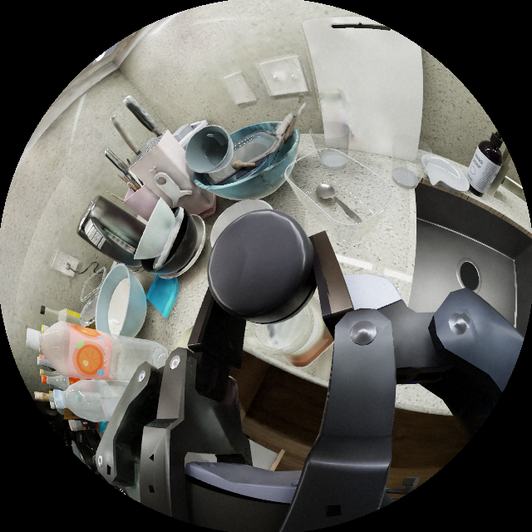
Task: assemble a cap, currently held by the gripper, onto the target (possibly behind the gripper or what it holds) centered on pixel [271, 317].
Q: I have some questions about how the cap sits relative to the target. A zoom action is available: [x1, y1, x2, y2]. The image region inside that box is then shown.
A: [170, 170, 350, 350]
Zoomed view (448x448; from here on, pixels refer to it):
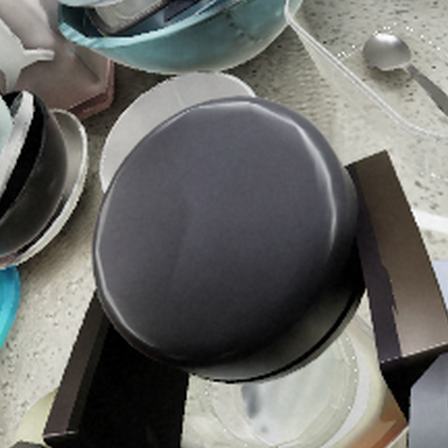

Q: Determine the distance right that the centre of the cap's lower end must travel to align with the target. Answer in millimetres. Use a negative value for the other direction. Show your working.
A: Leading end at (245, 253), target at (253, 367)
Gap along the axis ≈ 22.1 mm
Pushed straight on, it lands at (280, 291)
Its miss has a component of 28.8 px right
Scale that way ≈ 4.94 px/mm
Offset = 28.8 / 4.94 = 5.8 mm
Answer: -5.8

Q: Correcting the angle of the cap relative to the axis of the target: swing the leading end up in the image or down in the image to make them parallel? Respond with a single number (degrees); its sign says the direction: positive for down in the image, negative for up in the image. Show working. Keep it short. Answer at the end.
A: Leading end at (245, 253)
10 mm back along its center line: (215, 229)
If it were straight, that would be at (221, 227)
The difference has a component of 0.4 px down in the image
At about 6.63 px/mm, that's 0.4 / 6.63 = 0.1 mm
Its tail end leans asin(0.1 / 10) = 1° that way, so its leading end points up in the image
Answer: 1

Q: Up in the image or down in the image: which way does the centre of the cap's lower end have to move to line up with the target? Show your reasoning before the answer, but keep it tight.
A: Leading end at (245, 253), target at (253, 367)
Gap along the axis ≈ 22.1 mm
Pushed straight on, it lands at (280, 291)
Its miss has a component of 74.0 px up in the image
Scale that way ≈ 4.98 px/mm
Offset = 74.0 / 4.98 = 14.9 mm
Answer: Down

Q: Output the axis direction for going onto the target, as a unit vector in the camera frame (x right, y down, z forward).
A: [0.33, 0.37, 0.87]

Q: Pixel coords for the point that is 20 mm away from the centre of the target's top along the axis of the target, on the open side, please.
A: (213, 352)

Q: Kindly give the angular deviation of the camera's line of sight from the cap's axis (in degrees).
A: 32

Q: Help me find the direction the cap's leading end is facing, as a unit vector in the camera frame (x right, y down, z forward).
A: [0.42, 0.35, 0.83]
